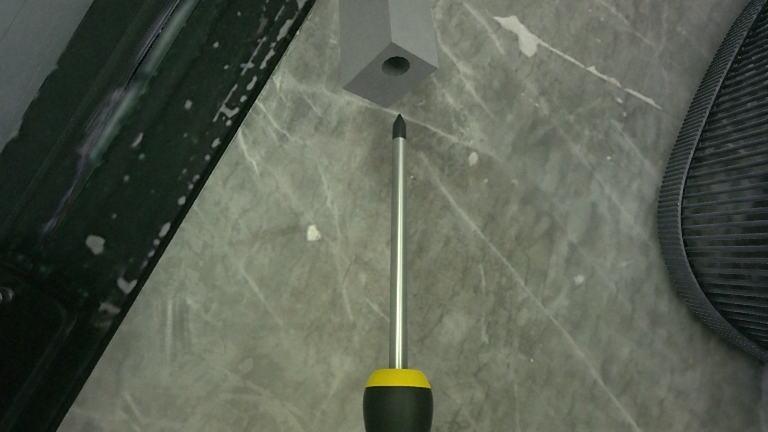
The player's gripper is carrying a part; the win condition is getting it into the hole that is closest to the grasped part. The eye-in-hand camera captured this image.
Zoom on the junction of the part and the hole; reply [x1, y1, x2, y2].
[320, 40, 460, 180]
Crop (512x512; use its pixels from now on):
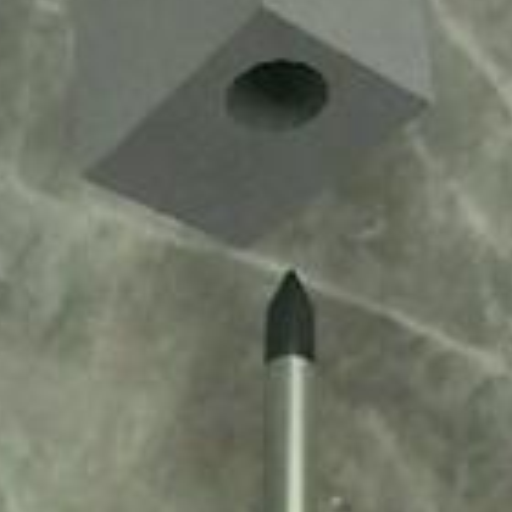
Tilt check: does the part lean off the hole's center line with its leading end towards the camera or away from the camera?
away
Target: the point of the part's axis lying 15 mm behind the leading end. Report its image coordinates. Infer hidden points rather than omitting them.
(290, 379)
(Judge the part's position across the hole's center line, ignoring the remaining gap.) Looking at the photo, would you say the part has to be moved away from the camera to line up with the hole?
No
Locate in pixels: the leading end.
(291, 272)
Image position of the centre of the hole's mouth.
(277, 97)
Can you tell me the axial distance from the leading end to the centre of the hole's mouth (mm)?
19
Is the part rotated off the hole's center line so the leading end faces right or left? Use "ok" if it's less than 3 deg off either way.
right
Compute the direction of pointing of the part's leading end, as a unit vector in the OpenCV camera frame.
[0.02, -0.90, 0.44]
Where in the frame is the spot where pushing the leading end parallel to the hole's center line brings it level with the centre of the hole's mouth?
(279, 136)
